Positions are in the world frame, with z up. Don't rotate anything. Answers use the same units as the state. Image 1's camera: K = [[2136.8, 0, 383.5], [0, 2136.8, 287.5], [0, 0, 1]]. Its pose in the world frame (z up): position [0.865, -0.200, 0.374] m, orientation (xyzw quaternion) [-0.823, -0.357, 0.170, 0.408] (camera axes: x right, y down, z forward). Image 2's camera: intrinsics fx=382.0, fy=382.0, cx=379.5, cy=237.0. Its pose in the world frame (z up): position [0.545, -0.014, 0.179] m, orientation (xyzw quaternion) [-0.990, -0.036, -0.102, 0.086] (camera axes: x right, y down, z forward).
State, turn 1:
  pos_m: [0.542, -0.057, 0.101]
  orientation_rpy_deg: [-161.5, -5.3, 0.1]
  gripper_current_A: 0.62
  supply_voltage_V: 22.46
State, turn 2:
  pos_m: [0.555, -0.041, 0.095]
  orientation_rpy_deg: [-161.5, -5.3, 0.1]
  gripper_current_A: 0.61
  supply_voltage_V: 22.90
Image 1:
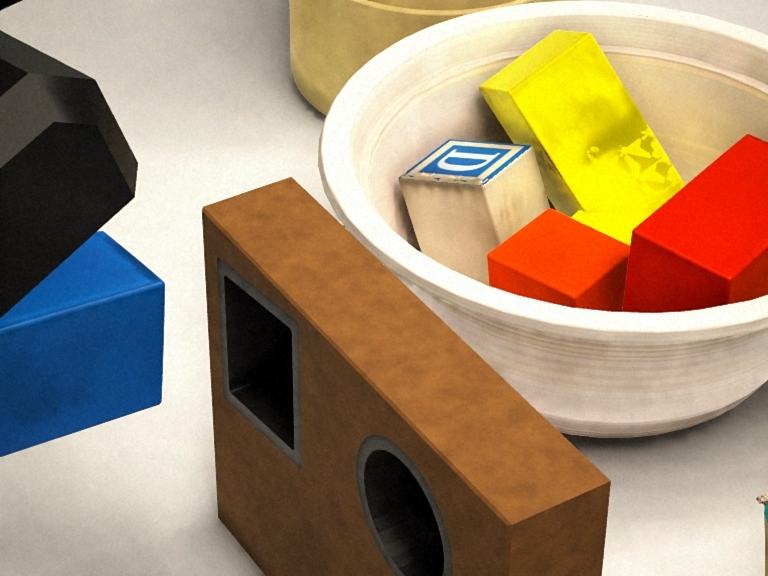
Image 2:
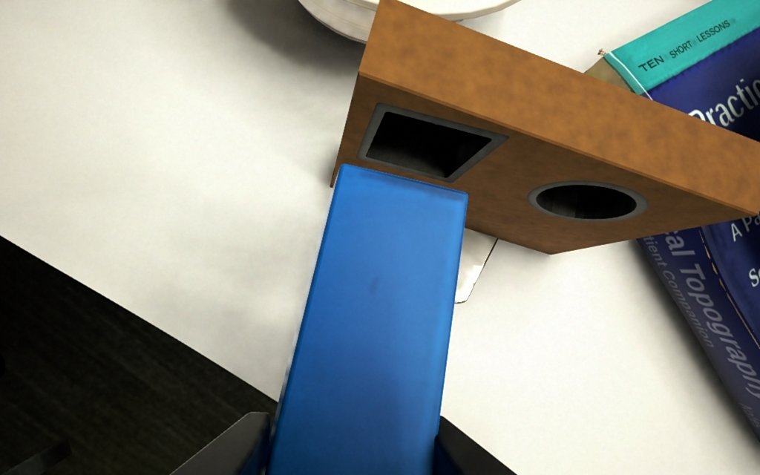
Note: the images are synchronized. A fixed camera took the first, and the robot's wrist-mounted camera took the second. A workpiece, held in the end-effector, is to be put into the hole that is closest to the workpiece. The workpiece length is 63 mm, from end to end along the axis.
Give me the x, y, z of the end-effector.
[0.555, -0.041, 0.095]

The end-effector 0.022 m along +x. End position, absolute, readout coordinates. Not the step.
[0.577, -0.041, 0.095]

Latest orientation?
[-161.5, -5.3, 0.1]

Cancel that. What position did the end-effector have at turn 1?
[0.542, -0.057, 0.101]
